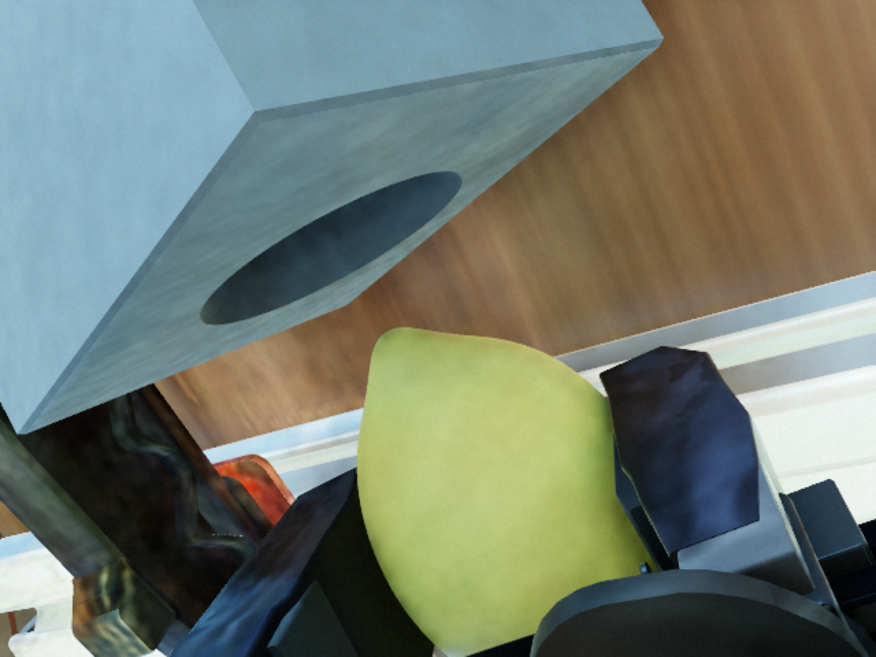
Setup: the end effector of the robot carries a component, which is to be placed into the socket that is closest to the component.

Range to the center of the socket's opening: 12.0 cm
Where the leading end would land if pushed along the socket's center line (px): [341, 255]
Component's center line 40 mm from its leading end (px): [551, 560]
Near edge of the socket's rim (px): [316, 219]
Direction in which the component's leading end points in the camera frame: [-0.59, -0.80, -0.09]
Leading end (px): [384, 333]

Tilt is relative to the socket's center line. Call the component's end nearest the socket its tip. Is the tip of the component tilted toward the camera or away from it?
toward

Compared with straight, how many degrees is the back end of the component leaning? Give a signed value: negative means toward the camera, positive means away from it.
+9.2°

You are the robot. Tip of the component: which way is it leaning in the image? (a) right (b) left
b

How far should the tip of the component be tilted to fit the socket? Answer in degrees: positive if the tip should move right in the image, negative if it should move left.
+7.1°

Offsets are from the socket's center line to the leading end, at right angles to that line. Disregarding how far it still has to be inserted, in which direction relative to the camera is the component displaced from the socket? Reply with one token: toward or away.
away

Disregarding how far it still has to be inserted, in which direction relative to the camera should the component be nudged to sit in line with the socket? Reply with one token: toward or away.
toward
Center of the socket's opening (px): [335, 251]
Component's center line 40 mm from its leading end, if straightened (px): [529, 591]
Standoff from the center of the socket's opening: 12.4 mm
